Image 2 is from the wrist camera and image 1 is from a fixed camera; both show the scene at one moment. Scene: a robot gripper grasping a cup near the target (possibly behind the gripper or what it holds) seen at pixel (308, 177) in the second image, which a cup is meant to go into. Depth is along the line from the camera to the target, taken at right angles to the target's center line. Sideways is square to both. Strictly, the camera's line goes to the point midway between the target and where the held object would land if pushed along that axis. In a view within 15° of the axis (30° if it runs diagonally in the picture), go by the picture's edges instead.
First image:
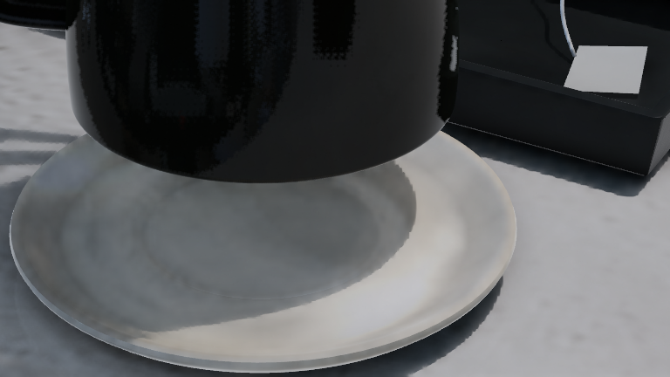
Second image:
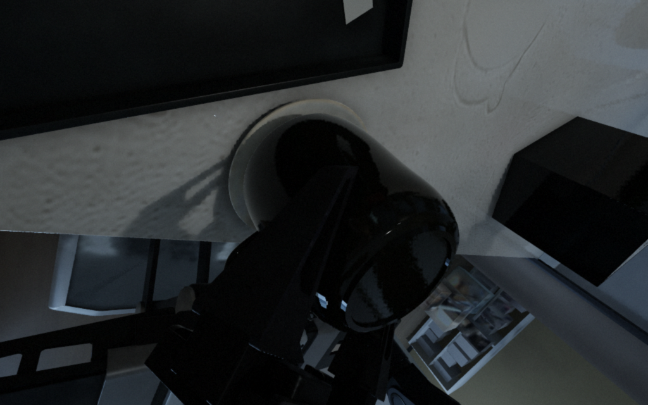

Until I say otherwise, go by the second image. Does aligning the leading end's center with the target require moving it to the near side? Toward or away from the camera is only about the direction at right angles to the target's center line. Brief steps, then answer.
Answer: The second image: leading end at (310, 180), target at (308, 177)
The first image: leading end at (263, 96), target at (263, 214)
Let g be the gap along the axis, d the offset away from the second image's camera, and s the offset to the right in the second image
s ≈ 0.1 mm
In the second image it looks 2.7 mm out along the axis: 0.65 g + 0.76 d = 2.7
In the first image it looks 27.1 mm out along the axis: 0.85 g - 0.53 d - 0.01 s = 27.1
Solving: g = 22.2 mm, d = -15.5 mm
Answer: no
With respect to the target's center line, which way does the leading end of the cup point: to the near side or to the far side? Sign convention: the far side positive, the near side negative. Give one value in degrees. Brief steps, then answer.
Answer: Leading end at (310, 180)
50 mm back along its center line: (350, 224)
If it were straight, that would be at (352, 227)
The difference has a component of 3.3 px to the near side
At about 1.12 px/mm, that's 3.3 / 1.12 = 2.9 mm
Its back end leans asin(2.9 / 50) = 3° that way, so its leading end points to the far side
Answer: +3
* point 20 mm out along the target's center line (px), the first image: (262, 138)
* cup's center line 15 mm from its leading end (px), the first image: (263, 36)
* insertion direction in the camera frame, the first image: [-0.01, 0.85, 0.52]
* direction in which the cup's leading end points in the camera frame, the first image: [-0.01, 0.88, 0.47]
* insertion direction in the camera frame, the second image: [-0.47, -0.55, 0.68]
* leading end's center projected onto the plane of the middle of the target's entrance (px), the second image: (297, 165)
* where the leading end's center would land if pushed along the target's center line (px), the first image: (264, 178)
